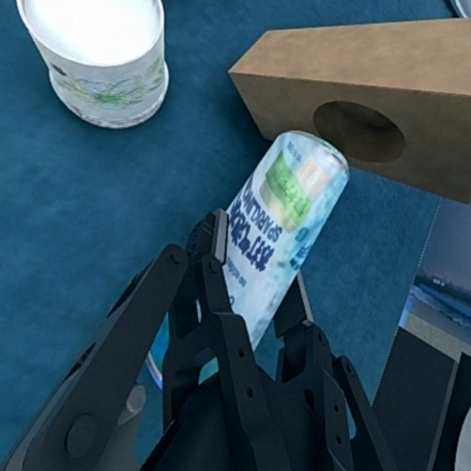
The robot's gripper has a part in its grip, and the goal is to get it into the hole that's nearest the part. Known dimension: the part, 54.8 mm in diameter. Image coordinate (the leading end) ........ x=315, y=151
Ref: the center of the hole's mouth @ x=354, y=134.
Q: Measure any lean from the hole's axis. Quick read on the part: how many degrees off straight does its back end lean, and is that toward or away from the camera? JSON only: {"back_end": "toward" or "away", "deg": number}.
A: {"back_end": "away", "deg": 6}
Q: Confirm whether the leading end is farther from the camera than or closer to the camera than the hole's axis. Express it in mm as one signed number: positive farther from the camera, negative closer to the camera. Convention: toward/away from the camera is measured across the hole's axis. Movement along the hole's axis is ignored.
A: 24
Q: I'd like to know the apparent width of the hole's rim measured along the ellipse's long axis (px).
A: 98
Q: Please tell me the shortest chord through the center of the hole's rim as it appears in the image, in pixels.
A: 53
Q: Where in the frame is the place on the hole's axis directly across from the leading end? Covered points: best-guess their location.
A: x=346, y=148
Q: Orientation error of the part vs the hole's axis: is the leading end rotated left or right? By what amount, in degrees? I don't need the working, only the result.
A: 0°
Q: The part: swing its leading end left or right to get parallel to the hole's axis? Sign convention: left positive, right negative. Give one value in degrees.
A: 0
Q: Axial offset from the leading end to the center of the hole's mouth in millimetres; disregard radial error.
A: 12 mm
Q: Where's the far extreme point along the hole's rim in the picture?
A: x=341, y=152
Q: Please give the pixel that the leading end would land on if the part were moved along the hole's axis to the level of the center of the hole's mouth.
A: x=322, y=139
